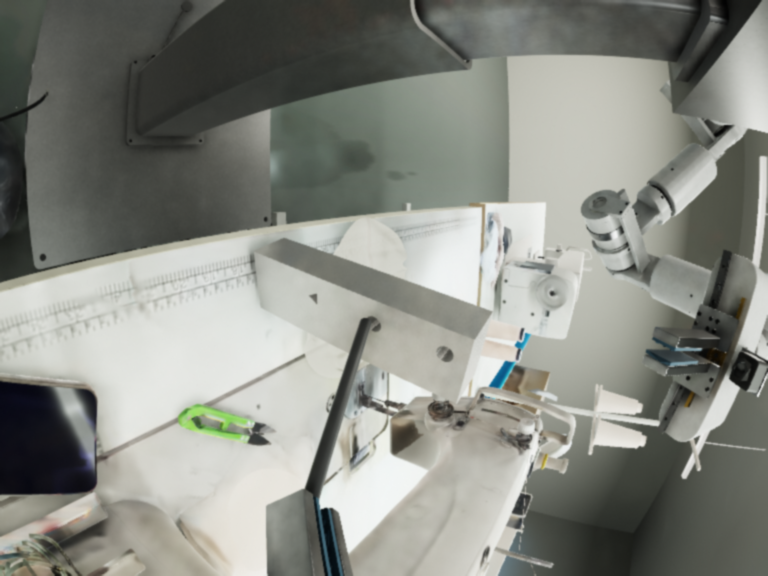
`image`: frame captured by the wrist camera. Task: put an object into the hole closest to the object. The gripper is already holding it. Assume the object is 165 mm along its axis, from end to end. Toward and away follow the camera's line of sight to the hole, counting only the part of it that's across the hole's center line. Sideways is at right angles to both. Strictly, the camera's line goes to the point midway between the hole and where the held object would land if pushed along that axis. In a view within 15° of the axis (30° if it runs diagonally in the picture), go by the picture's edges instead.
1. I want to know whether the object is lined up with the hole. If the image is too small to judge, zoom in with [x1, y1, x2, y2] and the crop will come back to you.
[330, 280, 430, 380]
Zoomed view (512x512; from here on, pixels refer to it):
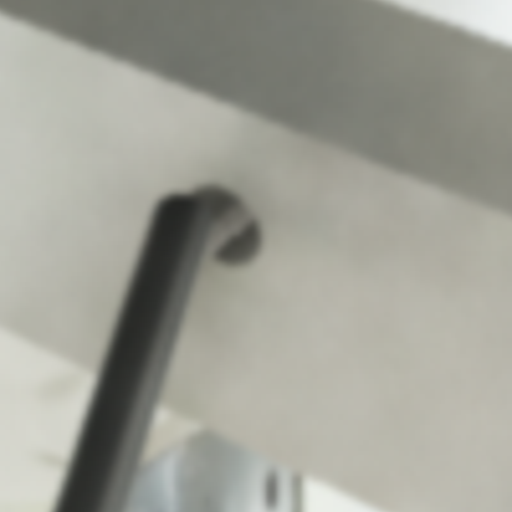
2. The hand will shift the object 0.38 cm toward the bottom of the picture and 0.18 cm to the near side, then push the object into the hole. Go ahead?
No. Swing the object's back end 21° toward the top of the picture and 10° to the far side, pivoting on its leading end. Then make that move, and guide it straight in.
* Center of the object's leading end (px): [183, 216]
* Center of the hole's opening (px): [222, 225]
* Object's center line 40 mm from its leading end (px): [105, 462]
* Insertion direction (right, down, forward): [0.53, -0.40, 0.75]
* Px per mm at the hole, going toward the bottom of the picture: 8.4
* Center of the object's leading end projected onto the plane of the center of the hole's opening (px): [194, 207]
